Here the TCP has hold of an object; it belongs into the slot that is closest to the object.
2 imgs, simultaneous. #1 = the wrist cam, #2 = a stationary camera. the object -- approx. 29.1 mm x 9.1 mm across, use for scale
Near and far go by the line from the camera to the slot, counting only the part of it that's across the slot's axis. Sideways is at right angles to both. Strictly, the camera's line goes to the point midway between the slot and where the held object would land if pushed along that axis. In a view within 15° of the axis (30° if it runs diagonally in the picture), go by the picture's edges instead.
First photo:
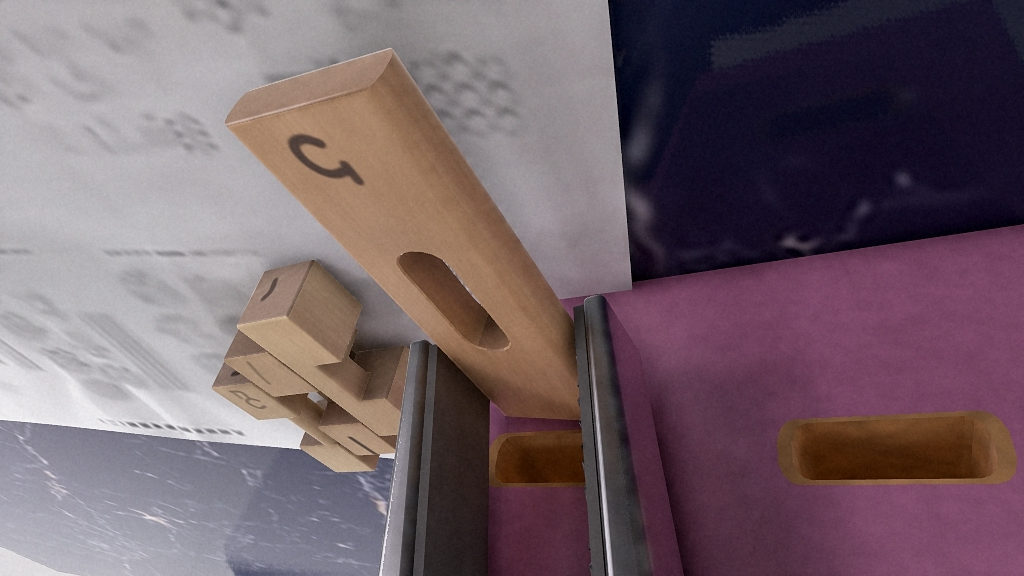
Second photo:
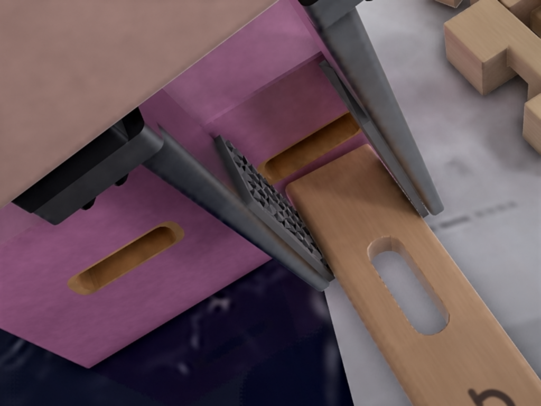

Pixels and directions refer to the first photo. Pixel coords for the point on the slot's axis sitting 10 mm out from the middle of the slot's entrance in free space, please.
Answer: (540, 437)

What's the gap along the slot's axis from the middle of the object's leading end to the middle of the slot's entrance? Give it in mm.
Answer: 2.1 mm

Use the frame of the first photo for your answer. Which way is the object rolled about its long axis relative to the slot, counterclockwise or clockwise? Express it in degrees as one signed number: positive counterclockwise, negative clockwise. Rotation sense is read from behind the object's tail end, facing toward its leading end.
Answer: -6

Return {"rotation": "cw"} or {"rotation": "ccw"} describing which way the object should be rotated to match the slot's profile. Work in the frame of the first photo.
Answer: {"rotation": "ccw"}

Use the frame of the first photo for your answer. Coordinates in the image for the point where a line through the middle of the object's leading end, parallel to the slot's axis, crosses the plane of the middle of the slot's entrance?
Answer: (562, 406)

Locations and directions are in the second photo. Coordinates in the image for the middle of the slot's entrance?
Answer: (313, 146)

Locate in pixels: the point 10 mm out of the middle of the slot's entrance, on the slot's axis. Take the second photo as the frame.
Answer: (329, 171)

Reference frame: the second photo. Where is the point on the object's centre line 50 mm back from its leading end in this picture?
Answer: (416, 304)

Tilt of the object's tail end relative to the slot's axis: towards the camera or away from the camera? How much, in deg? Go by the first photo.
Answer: towards, 1°

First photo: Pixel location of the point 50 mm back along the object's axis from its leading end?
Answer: (451, 269)

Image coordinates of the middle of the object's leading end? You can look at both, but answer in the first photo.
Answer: (559, 401)

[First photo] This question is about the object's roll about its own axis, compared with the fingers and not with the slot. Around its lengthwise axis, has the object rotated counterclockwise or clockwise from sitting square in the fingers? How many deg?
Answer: clockwise, 14°

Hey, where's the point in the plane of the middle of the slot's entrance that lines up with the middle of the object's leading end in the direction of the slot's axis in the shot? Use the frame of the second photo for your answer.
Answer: (325, 166)

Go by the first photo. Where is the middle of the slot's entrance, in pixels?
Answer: (559, 457)

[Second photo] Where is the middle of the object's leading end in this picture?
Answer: (328, 171)

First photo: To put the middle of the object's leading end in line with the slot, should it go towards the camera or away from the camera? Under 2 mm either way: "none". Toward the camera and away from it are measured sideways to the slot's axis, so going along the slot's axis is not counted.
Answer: towards

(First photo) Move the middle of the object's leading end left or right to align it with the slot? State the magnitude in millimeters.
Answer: left, 8.0 mm

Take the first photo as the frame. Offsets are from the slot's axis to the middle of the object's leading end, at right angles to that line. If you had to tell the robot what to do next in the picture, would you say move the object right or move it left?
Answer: I'd say move it left.

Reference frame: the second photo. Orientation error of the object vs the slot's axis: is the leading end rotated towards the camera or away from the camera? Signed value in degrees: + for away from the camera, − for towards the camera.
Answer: 1

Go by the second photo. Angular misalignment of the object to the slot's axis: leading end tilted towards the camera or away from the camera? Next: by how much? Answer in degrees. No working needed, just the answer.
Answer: away, 1°
